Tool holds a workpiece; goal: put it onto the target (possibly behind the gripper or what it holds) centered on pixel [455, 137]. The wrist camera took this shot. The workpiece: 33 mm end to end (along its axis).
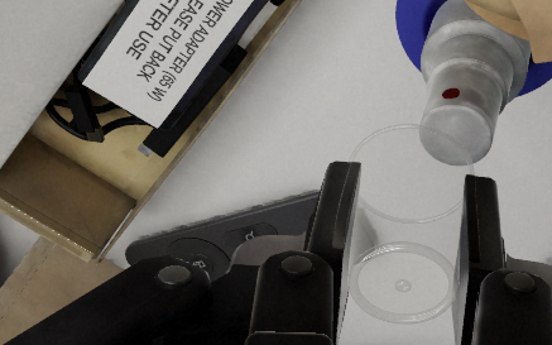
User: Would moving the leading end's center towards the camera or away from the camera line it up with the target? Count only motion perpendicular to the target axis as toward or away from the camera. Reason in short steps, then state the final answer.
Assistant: Leading end at (410, 174), target at (455, 137)
Gap along the axis ≈ 18.4 mm
Pushed straight on, it lands at (426, 125)
Its miss has a component of 3.5 px towards the camera
Scale that way ≈ 3.45 px/mm
Offset = 3.5 / 3.45 = 1.0 mm
Answer: away
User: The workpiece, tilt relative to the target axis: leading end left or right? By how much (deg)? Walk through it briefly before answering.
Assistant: Leading end at (410, 174)
30 mm back along its center line: (403, 274)
If it were straight, that would be at (381, 271)
The difference has a component of 22.9 px right
At about 5.25 px/mm, that's 22.9 / 5.25 = 4.4 mm
Its tail end leans asin(4.4 / 30) = 8° that way, so its leading end points left
Answer: 8 deg left
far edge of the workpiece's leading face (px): (398, 220)
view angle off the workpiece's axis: 40 deg
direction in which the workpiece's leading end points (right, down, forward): [0.04, -0.55, 0.83]
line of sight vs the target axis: 37 deg
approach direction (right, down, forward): [0.18, -0.53, 0.83]
